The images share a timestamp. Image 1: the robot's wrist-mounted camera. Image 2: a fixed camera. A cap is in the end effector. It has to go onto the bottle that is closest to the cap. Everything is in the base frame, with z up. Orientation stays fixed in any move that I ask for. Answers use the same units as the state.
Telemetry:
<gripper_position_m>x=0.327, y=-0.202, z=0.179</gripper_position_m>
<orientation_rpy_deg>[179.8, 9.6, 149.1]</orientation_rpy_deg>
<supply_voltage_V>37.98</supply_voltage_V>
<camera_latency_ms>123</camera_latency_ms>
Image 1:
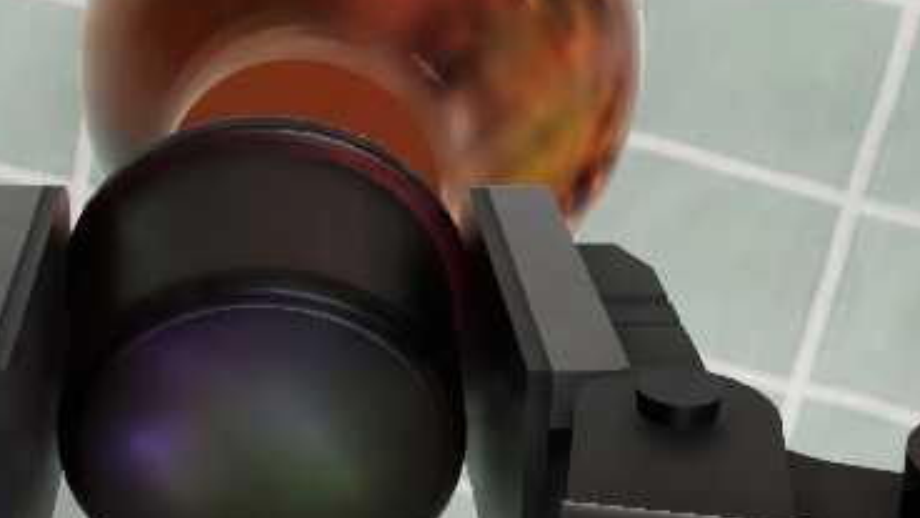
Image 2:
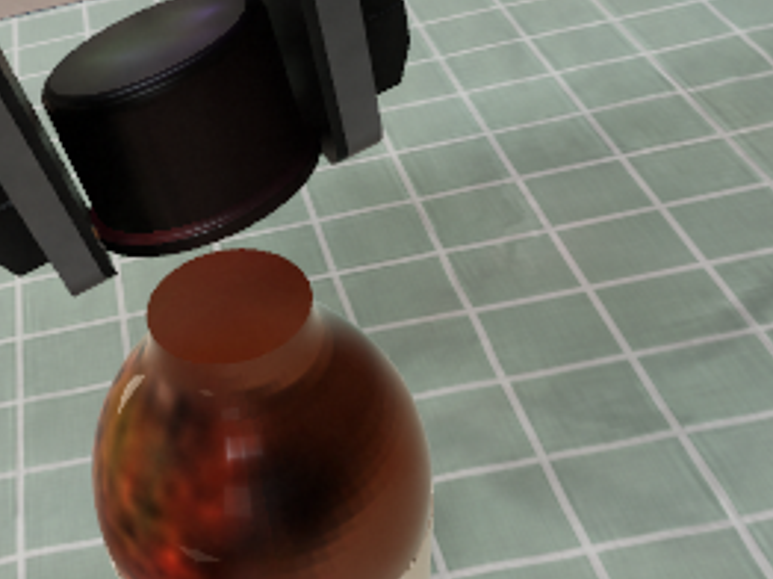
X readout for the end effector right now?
0.327
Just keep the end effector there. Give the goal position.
x=0.327, y=-0.202, z=0.179
